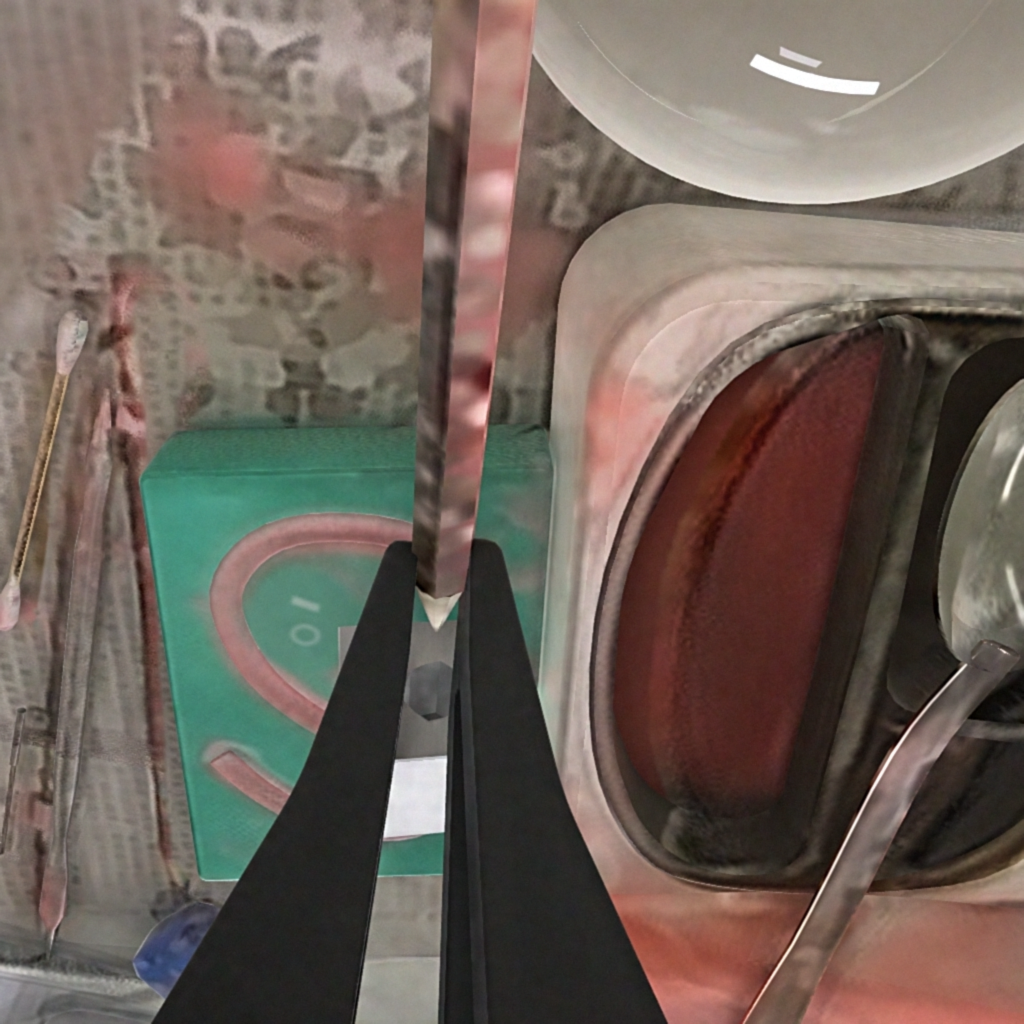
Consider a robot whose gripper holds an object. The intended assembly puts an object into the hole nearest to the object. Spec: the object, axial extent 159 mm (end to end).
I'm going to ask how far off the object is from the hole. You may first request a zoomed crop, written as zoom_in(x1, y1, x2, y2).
zoom_in(350, 460, 630, 740)
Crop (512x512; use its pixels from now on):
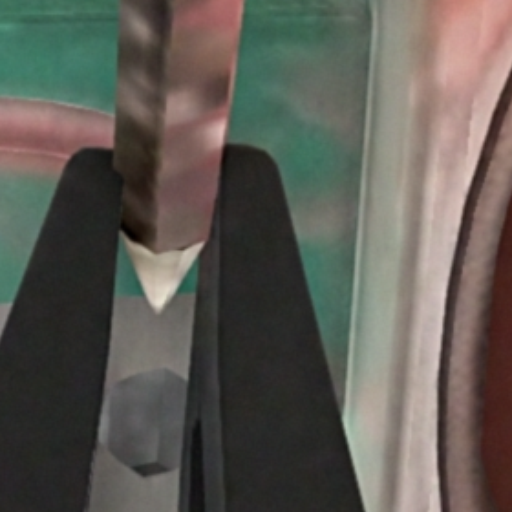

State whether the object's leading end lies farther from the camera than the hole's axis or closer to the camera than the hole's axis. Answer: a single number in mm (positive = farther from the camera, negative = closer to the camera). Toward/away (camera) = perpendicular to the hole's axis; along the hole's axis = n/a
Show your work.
Leading end at [158, 309], hole at [154, 421]
Gap along the axis ≈ 14.2 mm
Pushed straight in, it lands at [151, 390]
Its miss has a component of 30.3 px farther from the camera
Scale that way ≈ 12.13 px/mm
Offset = 30.3 / 12.13 = 2.5 mm
Answer: +2.5

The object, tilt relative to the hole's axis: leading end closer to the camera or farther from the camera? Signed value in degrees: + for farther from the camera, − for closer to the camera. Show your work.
If it were straight, the object would be seen about 26° from end-on
It's seen about 34° from end-on
Its tail end leans 34 - 26 = 8° farther from the camera, so its leading end points closer to the camera
Answer: -8
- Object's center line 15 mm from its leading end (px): [168, 178]
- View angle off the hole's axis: 23°
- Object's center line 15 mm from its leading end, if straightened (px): [167, 203]
